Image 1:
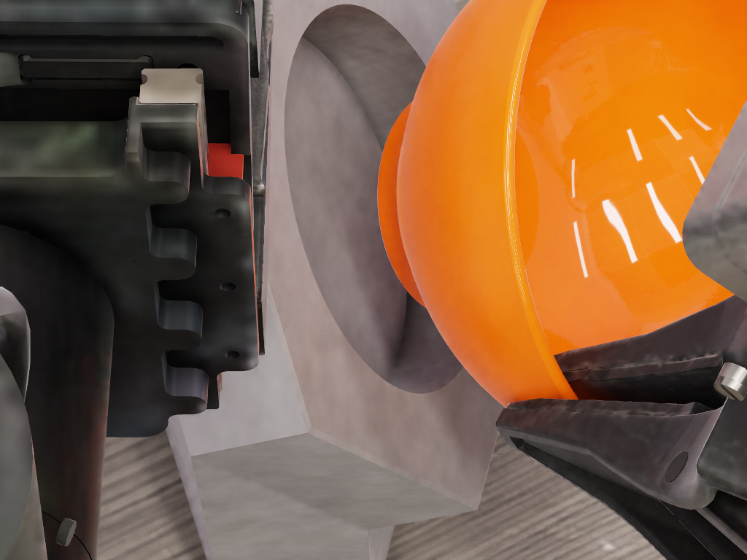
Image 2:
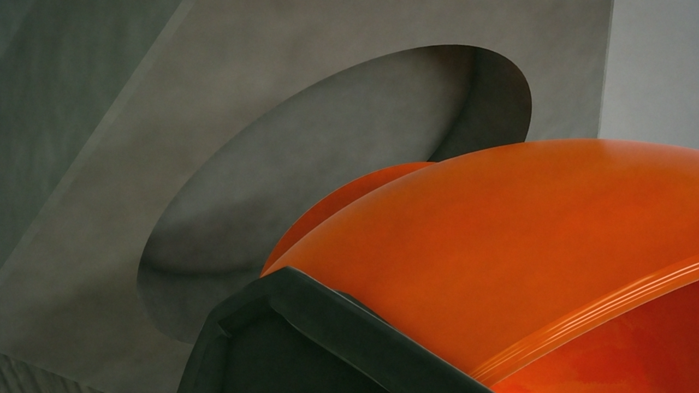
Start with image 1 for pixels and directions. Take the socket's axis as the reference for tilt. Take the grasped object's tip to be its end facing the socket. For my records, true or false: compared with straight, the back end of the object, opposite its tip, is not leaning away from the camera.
True
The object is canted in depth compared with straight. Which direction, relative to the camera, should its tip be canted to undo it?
Toward the camera
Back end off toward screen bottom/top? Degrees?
Toward screen bottom, 8°
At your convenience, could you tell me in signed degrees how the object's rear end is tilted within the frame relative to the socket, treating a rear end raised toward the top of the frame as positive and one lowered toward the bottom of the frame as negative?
-8°
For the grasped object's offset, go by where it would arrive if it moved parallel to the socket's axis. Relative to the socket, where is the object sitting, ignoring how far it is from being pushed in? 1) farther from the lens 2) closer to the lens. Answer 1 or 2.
2
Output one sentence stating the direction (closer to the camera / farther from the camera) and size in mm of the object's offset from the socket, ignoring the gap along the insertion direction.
The object is 5 mm closer to the camera.
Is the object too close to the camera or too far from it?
Too close
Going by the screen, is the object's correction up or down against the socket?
The correction is up on the screen.
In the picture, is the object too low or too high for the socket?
It's too low in the picture.
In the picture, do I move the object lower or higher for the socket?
Move it higher in the picture.
